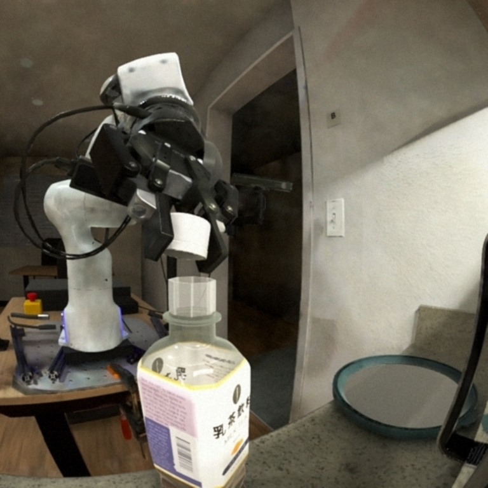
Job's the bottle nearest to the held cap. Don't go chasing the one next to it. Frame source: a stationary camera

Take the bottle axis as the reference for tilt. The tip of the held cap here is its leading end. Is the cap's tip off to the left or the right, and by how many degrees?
The left, 9°

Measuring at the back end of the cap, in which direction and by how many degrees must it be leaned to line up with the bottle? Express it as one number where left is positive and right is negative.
+9°

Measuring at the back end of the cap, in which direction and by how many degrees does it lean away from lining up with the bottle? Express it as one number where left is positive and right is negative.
-9°

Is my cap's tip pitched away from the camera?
No.

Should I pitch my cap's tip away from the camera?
Yes.

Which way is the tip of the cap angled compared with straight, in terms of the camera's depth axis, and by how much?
Toward the camera, 10°

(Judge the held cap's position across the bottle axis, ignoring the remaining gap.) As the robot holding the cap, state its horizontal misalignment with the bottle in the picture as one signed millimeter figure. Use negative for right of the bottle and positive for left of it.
+7 mm

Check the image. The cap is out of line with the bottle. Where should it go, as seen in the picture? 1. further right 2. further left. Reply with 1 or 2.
1

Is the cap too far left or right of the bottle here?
left
